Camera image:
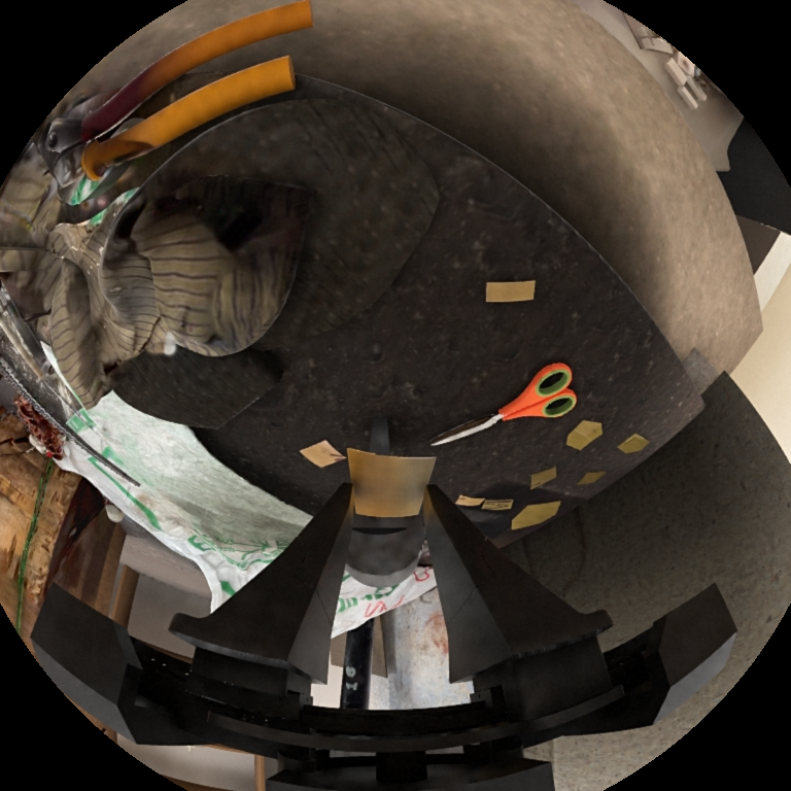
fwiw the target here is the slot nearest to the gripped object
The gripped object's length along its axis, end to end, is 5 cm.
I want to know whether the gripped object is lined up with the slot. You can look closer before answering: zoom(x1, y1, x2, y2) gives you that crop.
zoom(310, 420, 460, 570)
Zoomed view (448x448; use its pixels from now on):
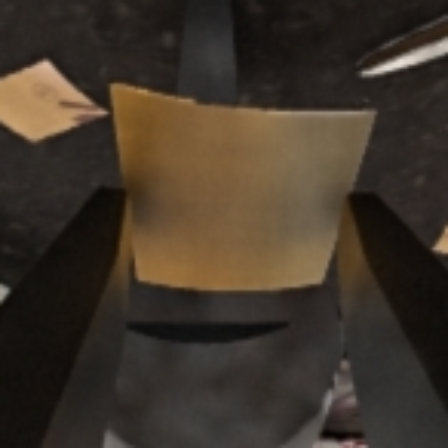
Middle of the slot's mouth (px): (203, 333)
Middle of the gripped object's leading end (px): (230, 287)
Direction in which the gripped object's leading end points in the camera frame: [-0.01, 0.73, 0.69]
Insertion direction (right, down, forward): [-0.01, 0.72, 0.69]
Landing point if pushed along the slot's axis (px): (232, 352)
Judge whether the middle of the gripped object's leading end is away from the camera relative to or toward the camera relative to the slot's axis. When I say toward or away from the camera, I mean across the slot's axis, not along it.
Toward
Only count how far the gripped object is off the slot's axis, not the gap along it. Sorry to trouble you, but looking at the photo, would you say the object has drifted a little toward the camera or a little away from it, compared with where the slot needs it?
toward
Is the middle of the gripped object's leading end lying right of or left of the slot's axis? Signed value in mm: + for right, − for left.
4.9
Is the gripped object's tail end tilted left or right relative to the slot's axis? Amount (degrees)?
0°
